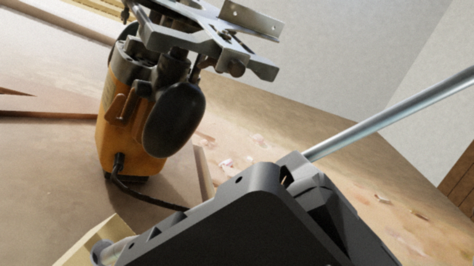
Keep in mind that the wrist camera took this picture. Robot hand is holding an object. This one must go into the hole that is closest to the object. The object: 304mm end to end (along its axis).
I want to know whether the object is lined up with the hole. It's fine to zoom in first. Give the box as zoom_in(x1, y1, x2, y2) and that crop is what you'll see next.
zoom_in(40, 166, 140, 266)
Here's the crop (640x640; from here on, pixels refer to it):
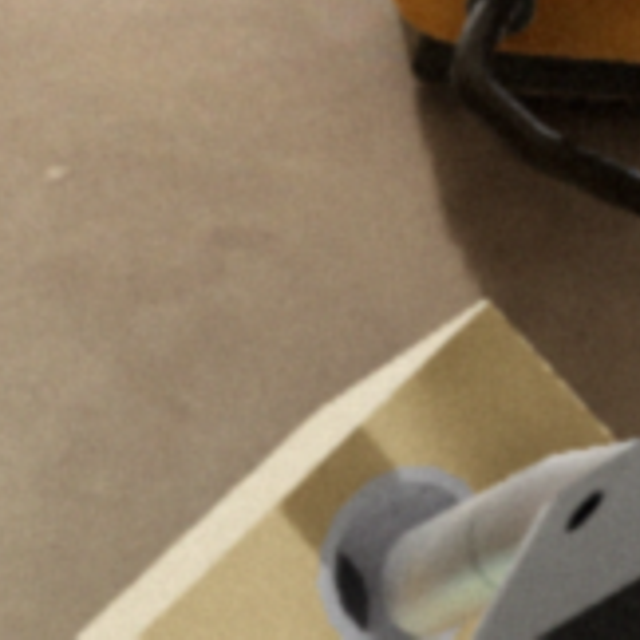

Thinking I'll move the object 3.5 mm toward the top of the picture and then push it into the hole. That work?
No. Swing the object's rear end 7 deg toward the viewer, pivoting on its leading end. Then make that move, and guide it straight in.

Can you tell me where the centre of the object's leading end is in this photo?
[430, 579]

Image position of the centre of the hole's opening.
[408, 560]

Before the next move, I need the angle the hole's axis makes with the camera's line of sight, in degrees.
27

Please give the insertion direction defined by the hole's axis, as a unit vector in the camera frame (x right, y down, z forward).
[-0.66, 0.44, 0.61]

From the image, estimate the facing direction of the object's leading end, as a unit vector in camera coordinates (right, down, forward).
[-0.73, 0.46, 0.52]

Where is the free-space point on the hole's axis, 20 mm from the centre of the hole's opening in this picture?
[479, 521]

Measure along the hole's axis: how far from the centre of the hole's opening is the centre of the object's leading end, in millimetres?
3.4 mm

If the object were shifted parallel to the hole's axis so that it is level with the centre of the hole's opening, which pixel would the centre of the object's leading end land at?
[418, 586]

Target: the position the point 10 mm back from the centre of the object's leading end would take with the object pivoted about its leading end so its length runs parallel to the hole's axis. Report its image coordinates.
[465, 561]

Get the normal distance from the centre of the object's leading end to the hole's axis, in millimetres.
3.5
